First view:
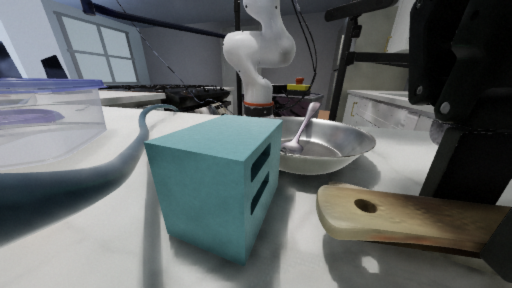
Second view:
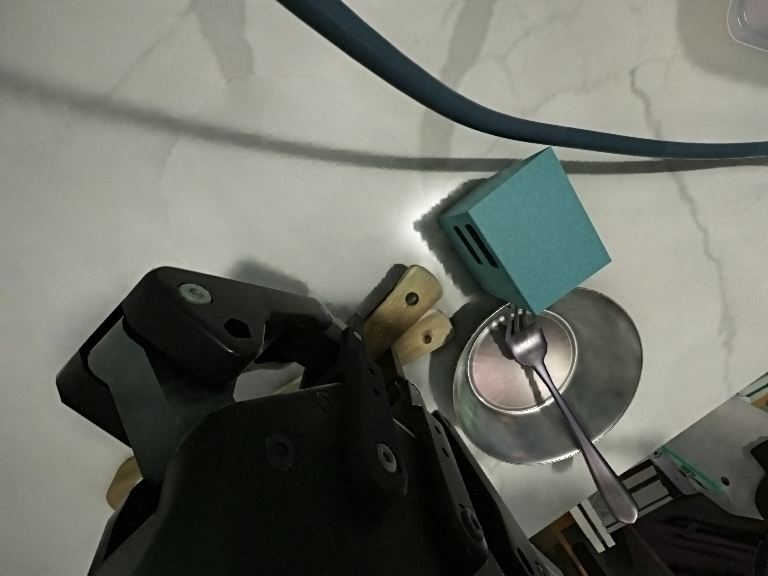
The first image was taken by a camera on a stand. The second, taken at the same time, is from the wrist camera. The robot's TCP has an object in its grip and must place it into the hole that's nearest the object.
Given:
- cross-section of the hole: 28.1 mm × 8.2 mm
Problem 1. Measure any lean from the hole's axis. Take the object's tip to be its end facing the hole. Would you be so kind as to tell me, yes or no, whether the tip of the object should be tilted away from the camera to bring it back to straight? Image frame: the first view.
Yes
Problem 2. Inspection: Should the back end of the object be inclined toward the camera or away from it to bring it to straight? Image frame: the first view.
The back end should be inclined 5° toward the camera.
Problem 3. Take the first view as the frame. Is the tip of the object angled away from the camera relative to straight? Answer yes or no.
no
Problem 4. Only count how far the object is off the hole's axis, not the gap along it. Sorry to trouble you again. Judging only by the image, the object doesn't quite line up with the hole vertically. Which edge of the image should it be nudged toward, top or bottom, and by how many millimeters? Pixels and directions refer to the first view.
Top, 1 mm
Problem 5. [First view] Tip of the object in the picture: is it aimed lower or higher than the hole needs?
lower
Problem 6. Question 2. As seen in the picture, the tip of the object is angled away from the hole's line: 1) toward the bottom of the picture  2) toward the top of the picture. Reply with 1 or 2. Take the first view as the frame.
1
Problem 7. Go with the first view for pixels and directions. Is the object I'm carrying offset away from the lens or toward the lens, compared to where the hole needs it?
It's offset away from the lens.
